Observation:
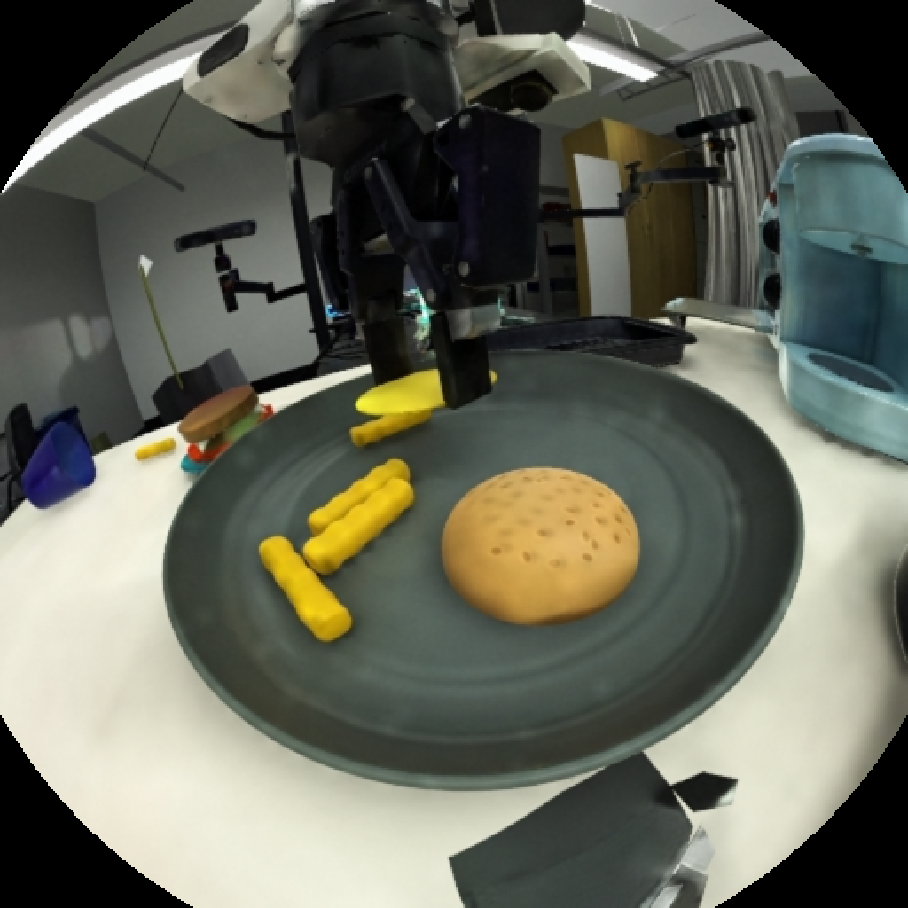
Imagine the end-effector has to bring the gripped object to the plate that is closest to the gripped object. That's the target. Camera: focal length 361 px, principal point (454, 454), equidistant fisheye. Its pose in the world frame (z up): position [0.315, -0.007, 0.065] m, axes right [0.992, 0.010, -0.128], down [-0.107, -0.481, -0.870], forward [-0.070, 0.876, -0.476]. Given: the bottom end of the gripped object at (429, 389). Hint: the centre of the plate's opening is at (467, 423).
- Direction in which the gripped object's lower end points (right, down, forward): [0.12, 0.88, 0.45]
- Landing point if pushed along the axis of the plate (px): (431, 405)
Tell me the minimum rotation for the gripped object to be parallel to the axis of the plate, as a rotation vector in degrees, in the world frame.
[1, 0, 0]
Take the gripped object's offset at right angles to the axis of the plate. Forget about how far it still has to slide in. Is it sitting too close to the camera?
No
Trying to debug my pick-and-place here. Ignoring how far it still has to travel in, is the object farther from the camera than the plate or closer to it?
Farther
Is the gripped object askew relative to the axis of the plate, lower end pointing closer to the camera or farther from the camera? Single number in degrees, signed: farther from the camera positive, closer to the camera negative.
-1
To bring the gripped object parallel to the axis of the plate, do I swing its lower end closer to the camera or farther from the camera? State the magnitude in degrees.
Farther, 1°
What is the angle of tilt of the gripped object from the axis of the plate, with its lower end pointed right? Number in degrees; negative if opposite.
-1
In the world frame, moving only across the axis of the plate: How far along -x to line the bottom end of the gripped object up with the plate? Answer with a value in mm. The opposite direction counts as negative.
-16.4
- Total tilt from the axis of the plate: 2°
